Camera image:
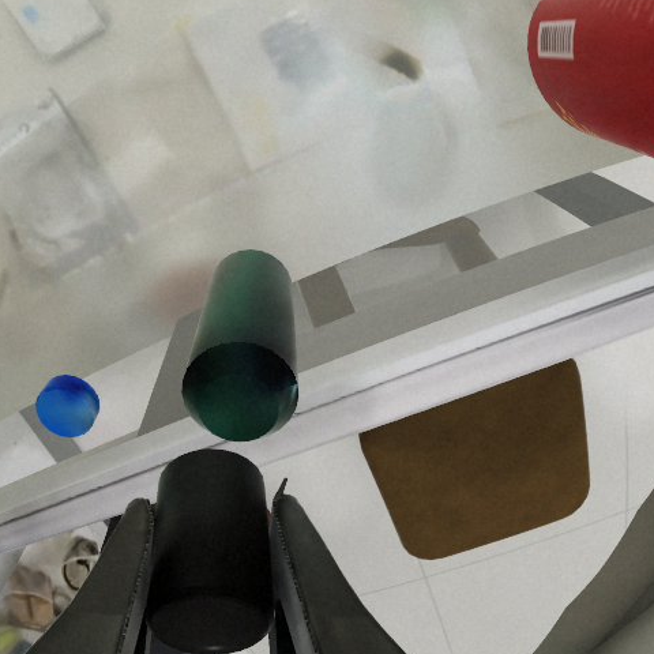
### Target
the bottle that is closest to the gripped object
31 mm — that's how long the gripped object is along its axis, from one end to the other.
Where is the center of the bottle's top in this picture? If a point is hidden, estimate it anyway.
(238, 409)
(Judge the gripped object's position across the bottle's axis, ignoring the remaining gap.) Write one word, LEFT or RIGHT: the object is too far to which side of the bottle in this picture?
LEFT
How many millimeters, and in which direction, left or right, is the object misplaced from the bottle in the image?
3 mm, left
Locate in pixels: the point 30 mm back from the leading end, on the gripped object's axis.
(209, 620)
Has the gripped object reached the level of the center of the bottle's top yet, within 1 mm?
No
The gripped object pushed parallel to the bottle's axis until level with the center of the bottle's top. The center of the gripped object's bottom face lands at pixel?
(223, 410)
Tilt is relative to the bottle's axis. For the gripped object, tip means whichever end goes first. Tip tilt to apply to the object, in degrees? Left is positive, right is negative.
-6°
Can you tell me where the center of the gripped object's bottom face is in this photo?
(211, 488)
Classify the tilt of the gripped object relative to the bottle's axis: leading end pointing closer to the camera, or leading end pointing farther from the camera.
Closer
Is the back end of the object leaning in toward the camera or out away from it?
away
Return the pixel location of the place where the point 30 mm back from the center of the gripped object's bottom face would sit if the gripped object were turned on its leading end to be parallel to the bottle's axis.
(191, 613)
